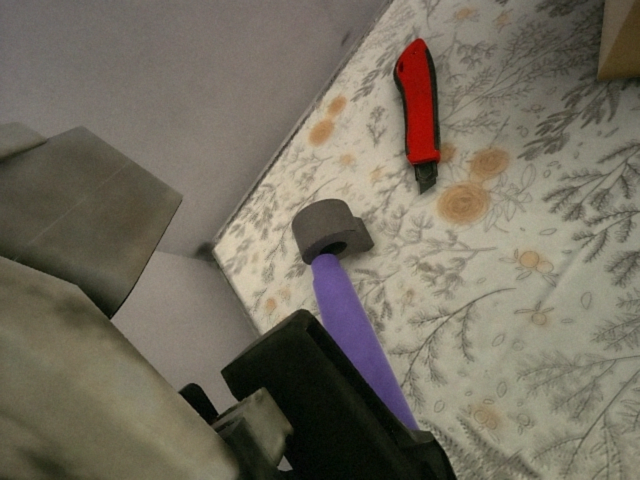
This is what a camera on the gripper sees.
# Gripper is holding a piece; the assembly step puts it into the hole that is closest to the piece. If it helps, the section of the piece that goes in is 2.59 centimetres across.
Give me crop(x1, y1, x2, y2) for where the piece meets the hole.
crop(260, 210, 400, 350)
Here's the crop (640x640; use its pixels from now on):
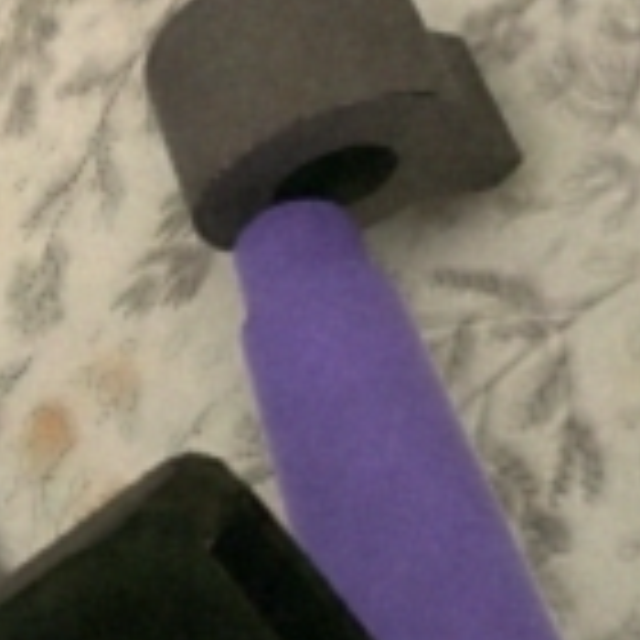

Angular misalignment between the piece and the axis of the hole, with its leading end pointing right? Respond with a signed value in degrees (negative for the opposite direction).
0

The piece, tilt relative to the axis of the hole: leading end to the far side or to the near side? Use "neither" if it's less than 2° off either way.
far side

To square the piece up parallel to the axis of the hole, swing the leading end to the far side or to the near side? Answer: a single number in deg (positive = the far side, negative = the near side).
-20

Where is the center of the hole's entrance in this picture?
x=335, y=182

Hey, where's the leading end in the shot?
x=294, y=244

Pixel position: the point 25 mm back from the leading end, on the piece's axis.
x=329, y=341

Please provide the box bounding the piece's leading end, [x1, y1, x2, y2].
[231, 196, 355, 289]

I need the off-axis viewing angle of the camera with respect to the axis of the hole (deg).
65

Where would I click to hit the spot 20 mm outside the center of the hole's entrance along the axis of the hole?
x=372, y=271

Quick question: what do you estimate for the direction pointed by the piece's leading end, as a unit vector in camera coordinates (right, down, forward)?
[-0.24, -0.62, 0.75]

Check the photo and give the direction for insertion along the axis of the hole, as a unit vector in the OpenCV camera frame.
[-0.32, -0.82, 0.47]

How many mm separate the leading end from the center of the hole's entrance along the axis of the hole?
9 mm

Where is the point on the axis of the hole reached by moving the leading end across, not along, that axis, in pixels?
x=352, y=221

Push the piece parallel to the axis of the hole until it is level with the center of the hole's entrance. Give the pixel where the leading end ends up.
x=278, y=204
